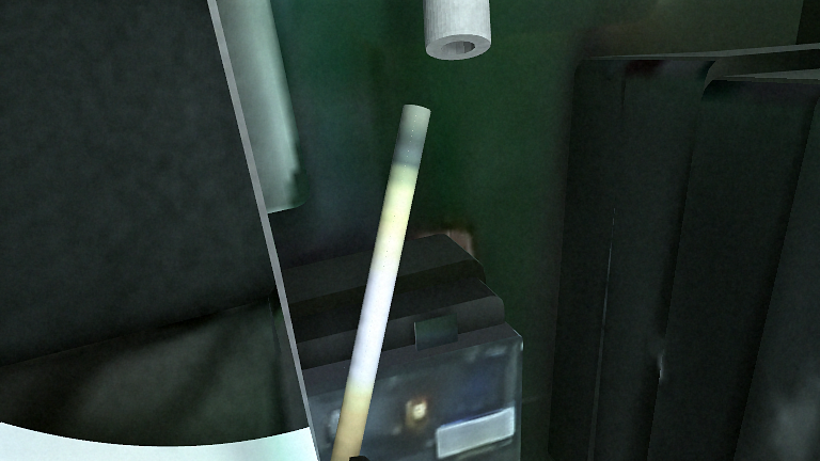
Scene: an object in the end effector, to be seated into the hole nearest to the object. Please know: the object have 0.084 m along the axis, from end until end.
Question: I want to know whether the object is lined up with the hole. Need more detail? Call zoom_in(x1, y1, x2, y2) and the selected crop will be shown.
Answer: zoom_in(240, 0, 610, 370)
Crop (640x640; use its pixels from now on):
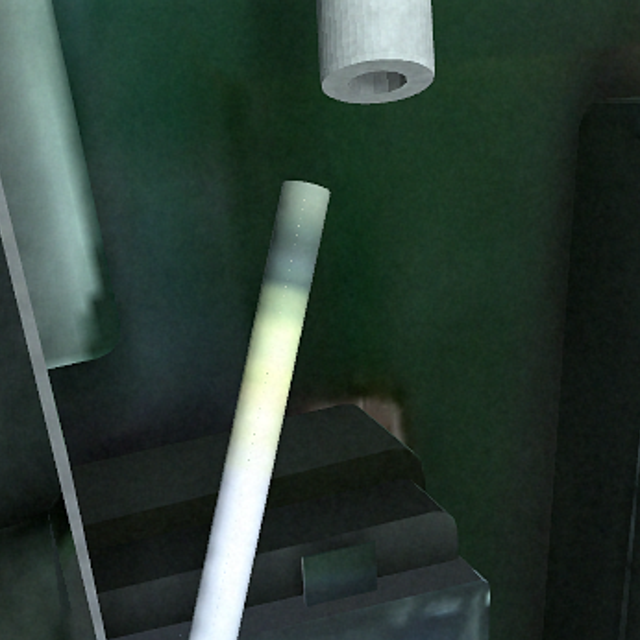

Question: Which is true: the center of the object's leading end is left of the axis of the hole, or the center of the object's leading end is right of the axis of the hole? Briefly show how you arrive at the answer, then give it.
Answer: Leading end at (306, 187), hole at (377, 82)
Gap along the axis ≈ 8.8 mm
Pushed straight in, it lands at (302, 99)
Its miss has a component of 75.8 px left
Scale that way ≈ 10.29 px/mm
Offset = 75.8 / 10.29 = 7.4 mm
Final answer: left

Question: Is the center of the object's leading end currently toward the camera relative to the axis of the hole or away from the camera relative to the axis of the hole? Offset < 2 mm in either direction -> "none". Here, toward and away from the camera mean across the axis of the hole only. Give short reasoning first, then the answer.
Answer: Leading end at (306, 187), hole at (377, 82)
Gap along the axis ≈ 8.8 mm
Pushed straight in, it lands at (302, 99)
Its miss has a component of 11.4 px away from the camera
Scale that way ≈ 3.9 px/mm
Offset = 11.4 / 3.9 = 2.9 mm
Final answer: away

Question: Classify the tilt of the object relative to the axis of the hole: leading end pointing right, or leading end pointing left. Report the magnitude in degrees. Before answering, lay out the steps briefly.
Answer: Leading end at (306, 187)
30 mm back along its center line: (245, 481)
If it were straight, that would be at (321, 489)
The difference has a component of 76.4 px left
At about 10.04 px/mm, that's 76.4 / 10.04 = 7.6 mm
Its back end leans asin(7.6 / 30) = 15° that way, so its leading end points right
Final answer: right, 15°

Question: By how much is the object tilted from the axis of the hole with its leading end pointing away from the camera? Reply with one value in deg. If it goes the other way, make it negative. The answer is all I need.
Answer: -2

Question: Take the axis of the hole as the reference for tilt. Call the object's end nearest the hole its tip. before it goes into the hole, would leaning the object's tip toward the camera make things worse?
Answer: yes

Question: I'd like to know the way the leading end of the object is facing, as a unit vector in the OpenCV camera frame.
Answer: [0.20, -0.98, -0.03]

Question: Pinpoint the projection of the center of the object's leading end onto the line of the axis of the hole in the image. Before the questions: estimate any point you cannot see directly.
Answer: (382, 174)
